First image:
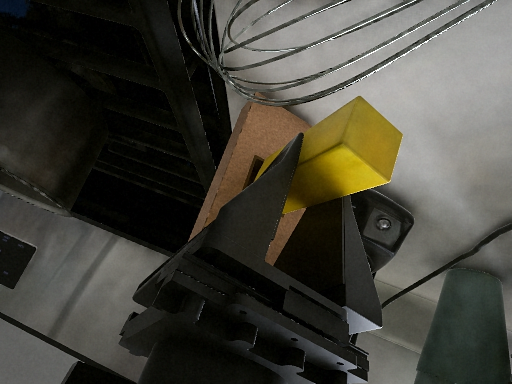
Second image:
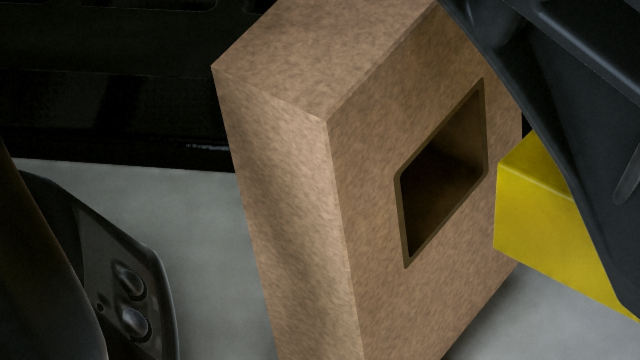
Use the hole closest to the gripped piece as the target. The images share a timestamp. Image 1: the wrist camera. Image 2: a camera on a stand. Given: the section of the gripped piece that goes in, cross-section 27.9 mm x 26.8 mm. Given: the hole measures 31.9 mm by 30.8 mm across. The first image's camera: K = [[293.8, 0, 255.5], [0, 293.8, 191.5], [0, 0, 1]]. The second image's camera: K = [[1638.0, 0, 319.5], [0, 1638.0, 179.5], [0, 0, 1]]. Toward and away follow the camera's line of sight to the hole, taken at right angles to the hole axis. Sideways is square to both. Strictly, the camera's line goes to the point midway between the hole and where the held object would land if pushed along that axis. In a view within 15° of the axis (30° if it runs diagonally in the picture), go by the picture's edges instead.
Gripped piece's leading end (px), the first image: (274, 186)
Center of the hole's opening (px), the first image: (269, 186)
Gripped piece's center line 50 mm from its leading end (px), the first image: (324, 162)
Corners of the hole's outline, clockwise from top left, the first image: (256, 158), (292, 177), (281, 214), (243, 195)
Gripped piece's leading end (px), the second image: (527, 172)
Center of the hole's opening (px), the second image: (443, 174)
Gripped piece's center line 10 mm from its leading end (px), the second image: (565, 190)
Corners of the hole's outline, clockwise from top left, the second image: (478, 87), (483, 173), (409, 259), (399, 175)
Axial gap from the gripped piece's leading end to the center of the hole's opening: 20 mm
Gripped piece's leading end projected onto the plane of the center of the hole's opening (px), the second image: (453, 138)
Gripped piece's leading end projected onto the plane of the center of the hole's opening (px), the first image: (260, 193)

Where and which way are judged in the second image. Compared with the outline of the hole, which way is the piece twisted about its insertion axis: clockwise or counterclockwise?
It's twisted clockwise.

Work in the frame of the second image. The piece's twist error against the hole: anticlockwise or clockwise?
The twist error is clockwise.

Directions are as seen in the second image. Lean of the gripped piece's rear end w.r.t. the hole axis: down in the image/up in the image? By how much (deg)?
Down, 1°

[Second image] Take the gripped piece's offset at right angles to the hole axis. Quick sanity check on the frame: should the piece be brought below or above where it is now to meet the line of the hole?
Below

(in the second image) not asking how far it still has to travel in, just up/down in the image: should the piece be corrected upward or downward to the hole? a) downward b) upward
a

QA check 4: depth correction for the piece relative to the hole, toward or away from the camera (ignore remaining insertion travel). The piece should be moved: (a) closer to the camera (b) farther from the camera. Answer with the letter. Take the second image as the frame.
b

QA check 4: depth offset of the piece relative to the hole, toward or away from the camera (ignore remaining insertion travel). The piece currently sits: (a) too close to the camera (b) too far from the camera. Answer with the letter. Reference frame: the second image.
a
